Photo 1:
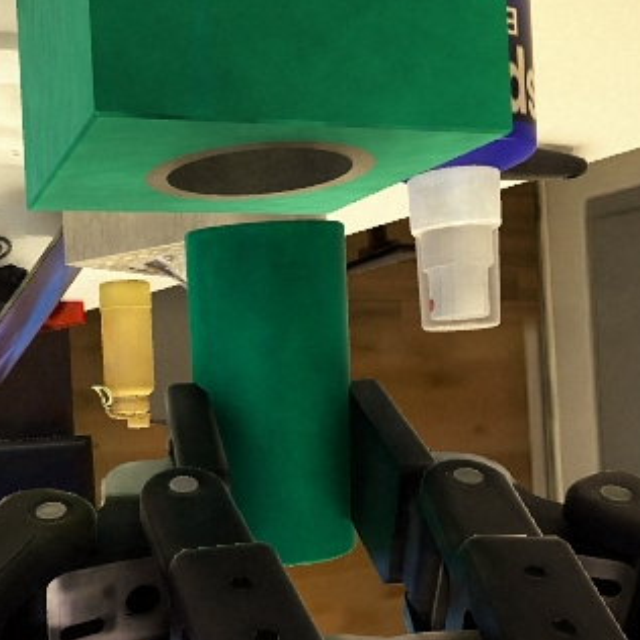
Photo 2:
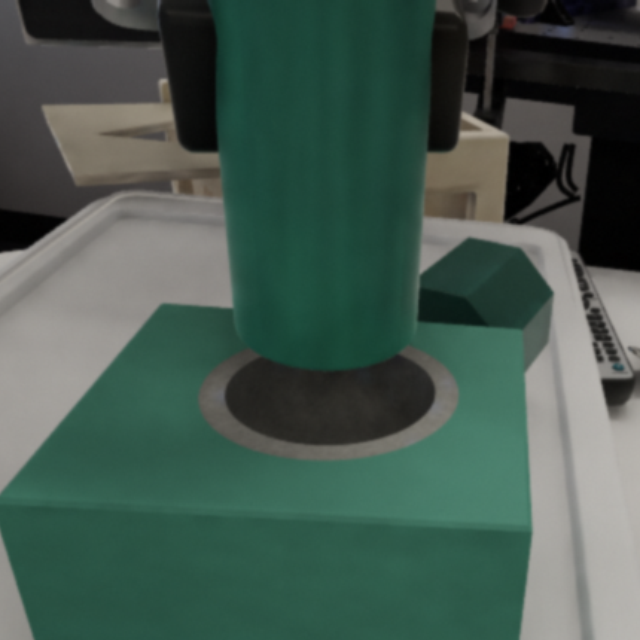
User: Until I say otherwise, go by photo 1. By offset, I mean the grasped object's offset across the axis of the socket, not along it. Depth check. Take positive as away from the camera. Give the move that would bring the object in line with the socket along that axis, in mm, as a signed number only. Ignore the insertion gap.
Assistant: +3.2
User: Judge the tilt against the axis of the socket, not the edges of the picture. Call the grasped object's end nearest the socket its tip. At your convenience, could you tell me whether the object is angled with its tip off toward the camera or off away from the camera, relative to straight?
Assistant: Toward
